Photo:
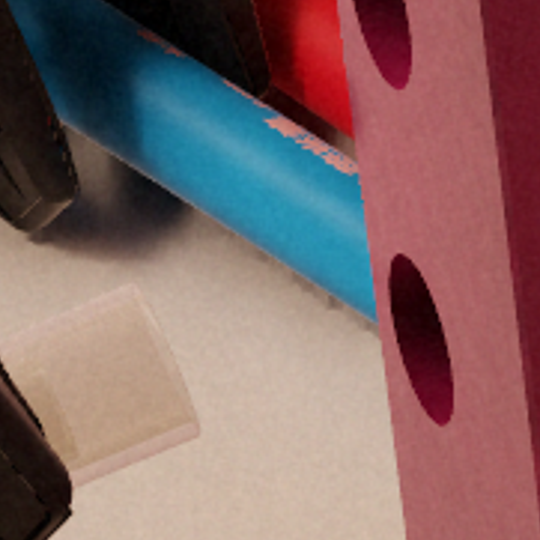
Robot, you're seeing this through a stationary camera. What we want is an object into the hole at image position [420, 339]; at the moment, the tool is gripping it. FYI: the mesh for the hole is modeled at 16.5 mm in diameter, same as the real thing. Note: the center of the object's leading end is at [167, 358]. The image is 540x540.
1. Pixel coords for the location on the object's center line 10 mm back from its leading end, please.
[64, 403]
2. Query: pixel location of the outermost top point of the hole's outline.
[398, 254]
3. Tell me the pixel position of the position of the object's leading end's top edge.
[133, 281]
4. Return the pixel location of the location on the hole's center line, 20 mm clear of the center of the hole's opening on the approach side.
[217, 394]
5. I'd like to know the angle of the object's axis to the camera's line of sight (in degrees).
85.4
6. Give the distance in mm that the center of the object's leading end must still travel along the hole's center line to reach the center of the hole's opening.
26.3 mm
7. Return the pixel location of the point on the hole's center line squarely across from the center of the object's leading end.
[152, 411]
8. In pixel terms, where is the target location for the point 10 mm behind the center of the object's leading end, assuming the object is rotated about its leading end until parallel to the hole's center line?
[60, 386]
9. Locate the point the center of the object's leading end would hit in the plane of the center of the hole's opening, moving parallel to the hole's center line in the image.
[441, 286]
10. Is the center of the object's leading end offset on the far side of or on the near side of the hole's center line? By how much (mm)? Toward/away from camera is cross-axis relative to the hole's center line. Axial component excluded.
11.4 mm to the near side
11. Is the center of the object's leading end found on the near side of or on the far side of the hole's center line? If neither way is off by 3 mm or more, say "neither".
Near side
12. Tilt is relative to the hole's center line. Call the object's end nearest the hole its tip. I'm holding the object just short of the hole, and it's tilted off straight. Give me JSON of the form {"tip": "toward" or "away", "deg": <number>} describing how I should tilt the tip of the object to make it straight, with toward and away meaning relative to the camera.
{"tip": "away", "deg": 8.5}
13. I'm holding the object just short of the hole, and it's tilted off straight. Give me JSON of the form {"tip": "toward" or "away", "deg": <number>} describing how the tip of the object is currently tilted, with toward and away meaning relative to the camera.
{"tip": "toward", "deg": 8.5}
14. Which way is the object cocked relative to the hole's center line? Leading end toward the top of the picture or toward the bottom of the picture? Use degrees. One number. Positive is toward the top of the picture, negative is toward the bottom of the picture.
8.6
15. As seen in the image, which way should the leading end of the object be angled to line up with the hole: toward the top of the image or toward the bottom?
bottom
